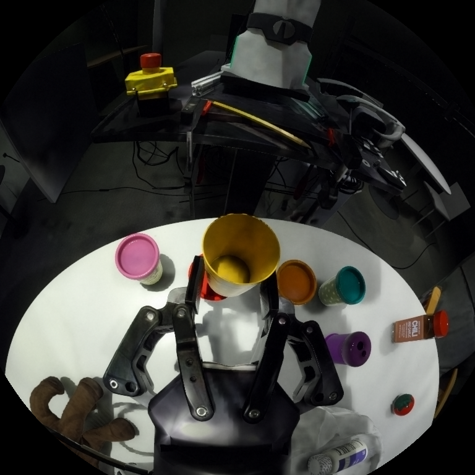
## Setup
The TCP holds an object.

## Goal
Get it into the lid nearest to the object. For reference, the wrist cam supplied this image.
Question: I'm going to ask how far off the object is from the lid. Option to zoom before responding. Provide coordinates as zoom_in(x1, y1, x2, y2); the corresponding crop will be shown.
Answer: zoom_in(200, 230, 320, 350)
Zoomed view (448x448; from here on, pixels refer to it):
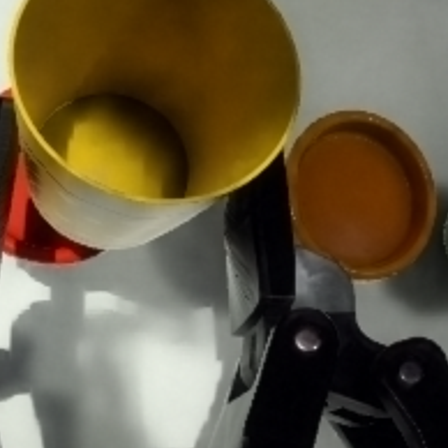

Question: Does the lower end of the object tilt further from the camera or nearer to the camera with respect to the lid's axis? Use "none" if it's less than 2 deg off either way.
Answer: Nearer

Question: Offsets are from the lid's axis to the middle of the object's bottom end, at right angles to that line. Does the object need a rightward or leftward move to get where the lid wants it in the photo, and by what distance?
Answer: Leftward, 12.5 mm

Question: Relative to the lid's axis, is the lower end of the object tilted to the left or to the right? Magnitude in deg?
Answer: Left, 0.7 deg

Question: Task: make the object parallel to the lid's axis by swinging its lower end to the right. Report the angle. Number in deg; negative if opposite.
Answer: 0.7

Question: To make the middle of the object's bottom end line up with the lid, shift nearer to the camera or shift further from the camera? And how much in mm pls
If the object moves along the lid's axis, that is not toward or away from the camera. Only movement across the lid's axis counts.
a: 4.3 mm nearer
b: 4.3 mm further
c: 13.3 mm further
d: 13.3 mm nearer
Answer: b

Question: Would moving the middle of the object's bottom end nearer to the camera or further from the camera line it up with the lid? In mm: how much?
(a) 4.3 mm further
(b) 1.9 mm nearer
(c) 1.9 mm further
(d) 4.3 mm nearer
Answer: a
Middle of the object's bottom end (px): (108, 169)
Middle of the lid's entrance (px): (54, 167)
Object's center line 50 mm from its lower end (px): (155, 72)
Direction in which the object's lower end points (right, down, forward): [-0.19, 0.49, 0.85]
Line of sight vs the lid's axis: 16.1 deg
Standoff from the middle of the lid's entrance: 26.3 mm
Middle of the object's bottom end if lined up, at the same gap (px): (60, 135)
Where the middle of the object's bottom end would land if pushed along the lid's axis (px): (96, 196)
